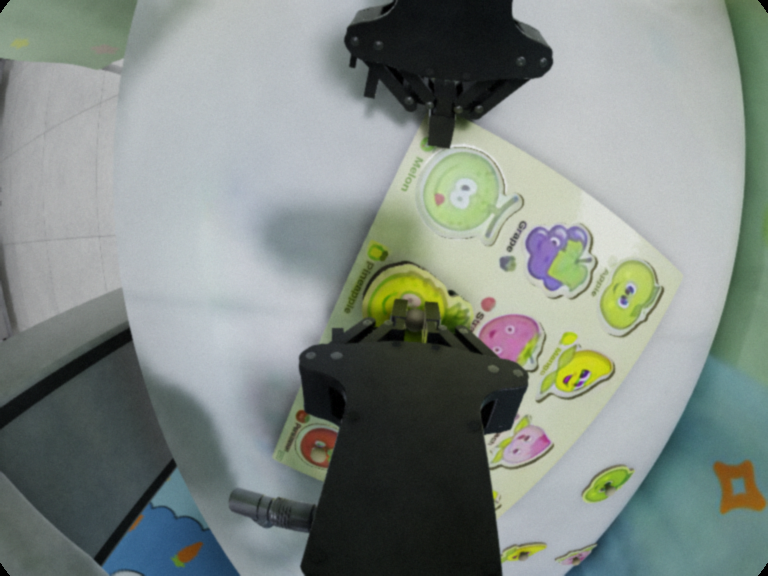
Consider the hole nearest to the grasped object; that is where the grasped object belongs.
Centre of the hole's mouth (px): (413, 308)
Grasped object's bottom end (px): (417, 313)
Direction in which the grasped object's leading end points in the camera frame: [0.09, -0.23, 0.97]
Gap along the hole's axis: 13 mm
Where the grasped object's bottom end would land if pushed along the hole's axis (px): (417, 306)
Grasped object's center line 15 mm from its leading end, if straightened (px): (418, 323)
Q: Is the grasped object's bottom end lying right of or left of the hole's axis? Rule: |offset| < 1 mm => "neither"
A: Right
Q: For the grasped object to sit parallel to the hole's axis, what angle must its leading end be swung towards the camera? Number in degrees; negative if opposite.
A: 2.4
